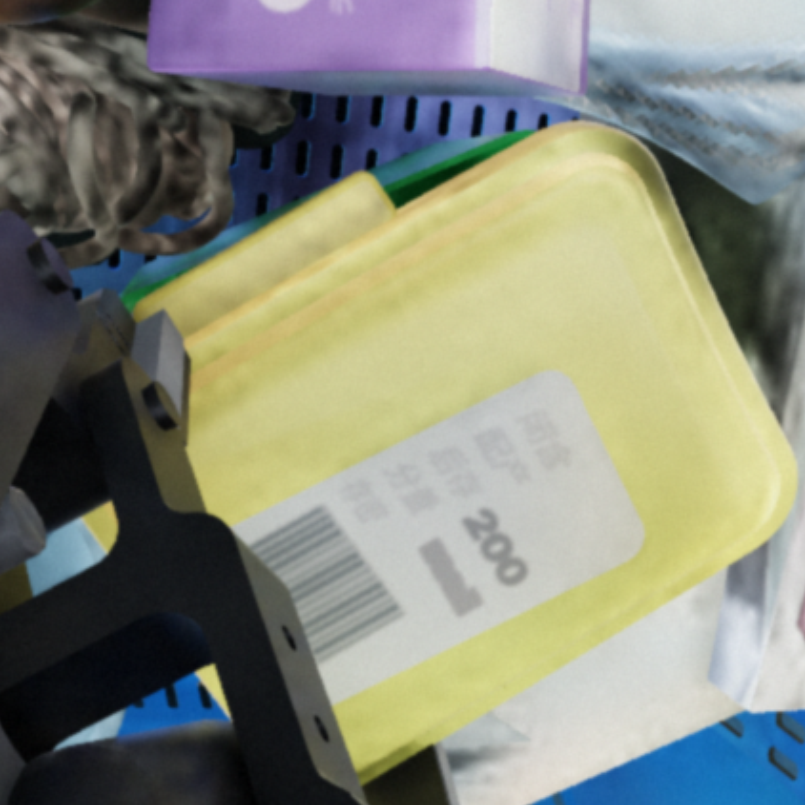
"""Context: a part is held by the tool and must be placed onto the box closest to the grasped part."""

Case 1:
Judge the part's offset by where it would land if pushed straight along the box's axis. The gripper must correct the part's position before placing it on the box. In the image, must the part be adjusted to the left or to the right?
To the right
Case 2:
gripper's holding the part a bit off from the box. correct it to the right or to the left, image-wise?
to the right
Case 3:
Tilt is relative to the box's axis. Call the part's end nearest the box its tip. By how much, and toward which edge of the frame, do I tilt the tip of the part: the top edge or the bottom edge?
4° toward the bottom edge
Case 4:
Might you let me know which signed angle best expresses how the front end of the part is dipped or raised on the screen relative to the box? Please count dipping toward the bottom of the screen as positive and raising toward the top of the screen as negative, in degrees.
-4°
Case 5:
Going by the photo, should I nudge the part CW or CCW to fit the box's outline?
Nudge it 8° CW.
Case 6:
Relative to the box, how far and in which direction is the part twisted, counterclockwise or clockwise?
It's twisted 8° counterclockwise.
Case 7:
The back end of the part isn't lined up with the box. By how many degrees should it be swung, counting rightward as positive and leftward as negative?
-2°
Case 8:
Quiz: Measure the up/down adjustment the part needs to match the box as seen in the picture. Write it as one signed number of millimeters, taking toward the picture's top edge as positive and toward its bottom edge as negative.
-0.9 mm
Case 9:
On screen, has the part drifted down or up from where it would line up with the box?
Up
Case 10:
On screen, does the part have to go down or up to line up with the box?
Down
